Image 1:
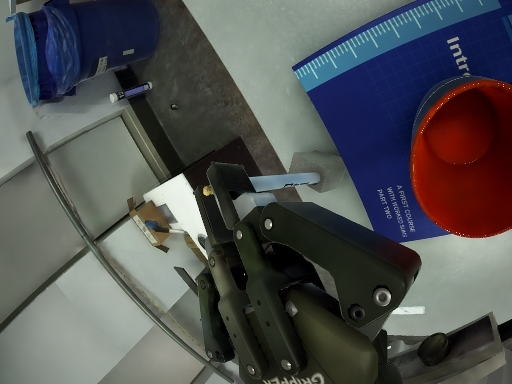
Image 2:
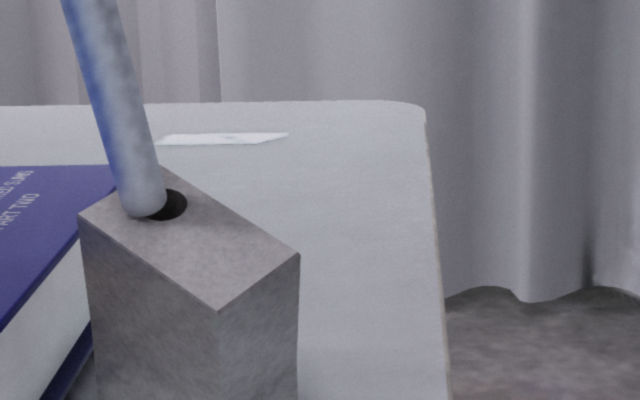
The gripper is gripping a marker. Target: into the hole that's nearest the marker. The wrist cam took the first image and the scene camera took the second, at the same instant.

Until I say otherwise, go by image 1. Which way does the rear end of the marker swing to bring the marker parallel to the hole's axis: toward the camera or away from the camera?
Away
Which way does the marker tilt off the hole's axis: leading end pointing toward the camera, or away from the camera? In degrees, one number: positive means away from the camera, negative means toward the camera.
8
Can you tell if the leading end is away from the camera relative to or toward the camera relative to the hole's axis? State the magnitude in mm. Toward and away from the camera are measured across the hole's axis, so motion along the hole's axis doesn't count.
Toward, 4 mm
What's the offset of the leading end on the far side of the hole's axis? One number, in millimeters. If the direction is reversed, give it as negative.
-4
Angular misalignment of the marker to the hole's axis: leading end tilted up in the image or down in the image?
Down
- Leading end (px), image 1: [315, 177]
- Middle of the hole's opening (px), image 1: [314, 179]
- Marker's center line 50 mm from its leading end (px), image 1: [287, 180]
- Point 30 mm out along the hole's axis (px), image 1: [294, 183]
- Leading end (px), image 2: [145, 203]
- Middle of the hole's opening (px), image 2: [162, 204]
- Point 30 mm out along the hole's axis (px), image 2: [154, 94]
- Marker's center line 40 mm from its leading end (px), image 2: [103, 54]
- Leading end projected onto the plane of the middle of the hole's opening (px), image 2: [145, 207]
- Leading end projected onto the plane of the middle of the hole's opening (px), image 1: [316, 177]
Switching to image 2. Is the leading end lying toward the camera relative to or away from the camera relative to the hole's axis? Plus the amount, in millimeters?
0 mm
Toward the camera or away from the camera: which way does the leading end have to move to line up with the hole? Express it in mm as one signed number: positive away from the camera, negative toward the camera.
0
